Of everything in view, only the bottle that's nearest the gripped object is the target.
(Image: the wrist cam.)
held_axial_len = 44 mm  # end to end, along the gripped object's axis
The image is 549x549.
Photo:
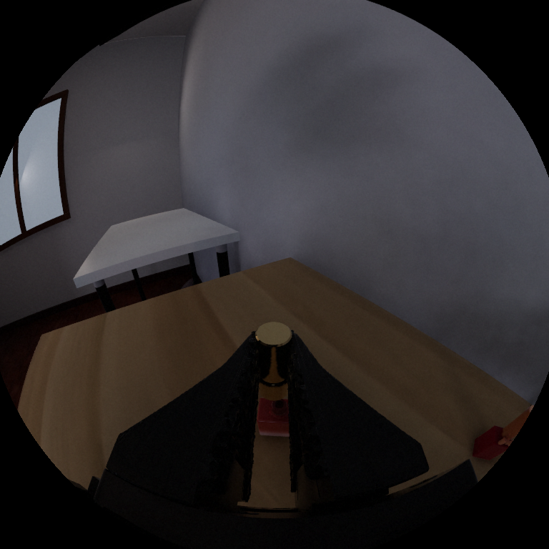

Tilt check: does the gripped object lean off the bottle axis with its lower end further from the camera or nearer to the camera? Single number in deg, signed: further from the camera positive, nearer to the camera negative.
-1
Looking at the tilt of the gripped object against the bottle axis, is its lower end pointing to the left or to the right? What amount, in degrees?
0°
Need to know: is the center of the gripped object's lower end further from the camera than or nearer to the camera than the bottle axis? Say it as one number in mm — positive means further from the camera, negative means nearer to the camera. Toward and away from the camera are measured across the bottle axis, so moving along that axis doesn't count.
-5.5
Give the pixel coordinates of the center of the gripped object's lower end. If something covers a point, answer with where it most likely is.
(274, 387)
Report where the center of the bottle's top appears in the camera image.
(279, 404)
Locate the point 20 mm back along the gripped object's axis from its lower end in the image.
(273, 367)
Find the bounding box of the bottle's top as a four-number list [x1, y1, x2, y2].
[272, 398, 286, 410]
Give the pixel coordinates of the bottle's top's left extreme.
(271, 404)
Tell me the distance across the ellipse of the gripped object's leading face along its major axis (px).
31
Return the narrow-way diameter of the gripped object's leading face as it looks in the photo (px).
25
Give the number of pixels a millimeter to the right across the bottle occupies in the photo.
1.4
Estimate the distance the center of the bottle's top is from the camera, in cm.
15.1 cm
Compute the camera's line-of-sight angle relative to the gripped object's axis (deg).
31
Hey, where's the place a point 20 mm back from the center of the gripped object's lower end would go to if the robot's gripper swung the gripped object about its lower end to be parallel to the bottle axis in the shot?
(273, 367)
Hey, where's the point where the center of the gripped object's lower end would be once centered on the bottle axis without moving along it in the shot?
(280, 379)
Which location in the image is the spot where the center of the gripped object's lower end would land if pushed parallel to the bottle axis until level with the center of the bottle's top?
(274, 411)
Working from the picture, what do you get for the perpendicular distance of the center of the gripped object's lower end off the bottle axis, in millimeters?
6.5
